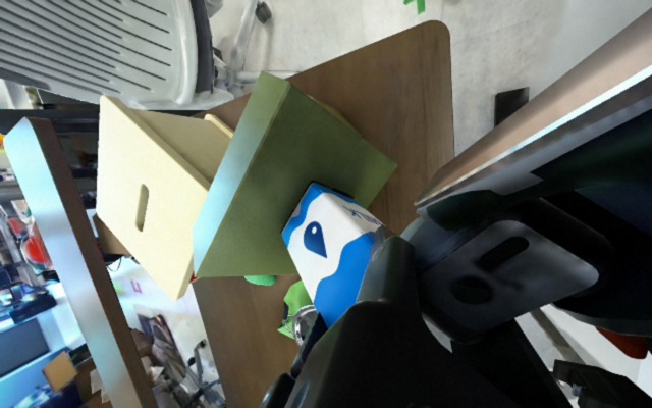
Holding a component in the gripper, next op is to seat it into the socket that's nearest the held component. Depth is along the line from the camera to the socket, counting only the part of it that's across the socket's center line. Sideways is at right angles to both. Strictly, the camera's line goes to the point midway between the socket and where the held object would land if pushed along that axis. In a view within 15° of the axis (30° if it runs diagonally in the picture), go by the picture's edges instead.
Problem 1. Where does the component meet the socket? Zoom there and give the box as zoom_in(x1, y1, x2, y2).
zoom_in(230, 110, 410, 290)
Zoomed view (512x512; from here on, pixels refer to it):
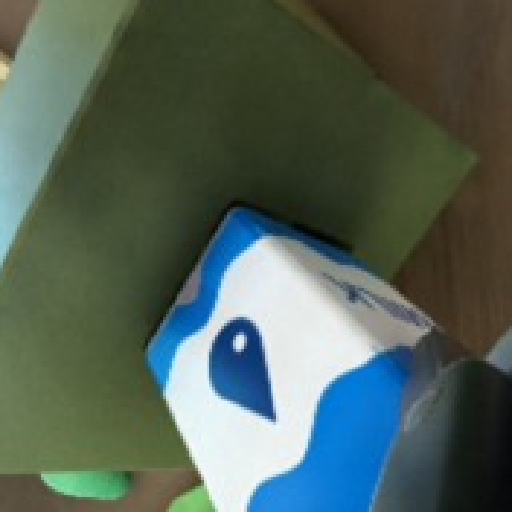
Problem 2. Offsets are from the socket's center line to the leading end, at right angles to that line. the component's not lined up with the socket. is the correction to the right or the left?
to the right
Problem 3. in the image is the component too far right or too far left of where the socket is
too far left
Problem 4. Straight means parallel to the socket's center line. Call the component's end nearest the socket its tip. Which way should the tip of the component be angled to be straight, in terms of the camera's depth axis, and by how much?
Toward the camera, 5°
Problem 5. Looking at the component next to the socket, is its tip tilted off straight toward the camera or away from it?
Its tip is tilted off away from the camera.
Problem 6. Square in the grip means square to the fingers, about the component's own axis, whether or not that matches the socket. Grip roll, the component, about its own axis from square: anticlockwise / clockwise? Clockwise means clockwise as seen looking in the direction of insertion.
Anticlockwise
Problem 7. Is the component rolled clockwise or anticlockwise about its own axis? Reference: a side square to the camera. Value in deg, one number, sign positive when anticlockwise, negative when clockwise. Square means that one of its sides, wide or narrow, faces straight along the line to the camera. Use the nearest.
26
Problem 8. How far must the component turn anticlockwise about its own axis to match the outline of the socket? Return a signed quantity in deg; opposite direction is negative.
1
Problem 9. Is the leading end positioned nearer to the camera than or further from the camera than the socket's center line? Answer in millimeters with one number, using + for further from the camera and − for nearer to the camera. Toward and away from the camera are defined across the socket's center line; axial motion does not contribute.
-1
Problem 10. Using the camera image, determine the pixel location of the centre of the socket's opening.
(254, 297)
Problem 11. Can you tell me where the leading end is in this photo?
(252, 302)
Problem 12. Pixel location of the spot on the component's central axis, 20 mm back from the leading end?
(295, 357)
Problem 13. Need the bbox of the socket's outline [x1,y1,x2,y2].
[137, 196, 357, 371]
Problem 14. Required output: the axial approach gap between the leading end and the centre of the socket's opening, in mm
2
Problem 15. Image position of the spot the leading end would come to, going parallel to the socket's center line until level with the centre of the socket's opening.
(247, 296)
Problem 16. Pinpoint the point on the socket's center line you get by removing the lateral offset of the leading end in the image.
(258, 302)
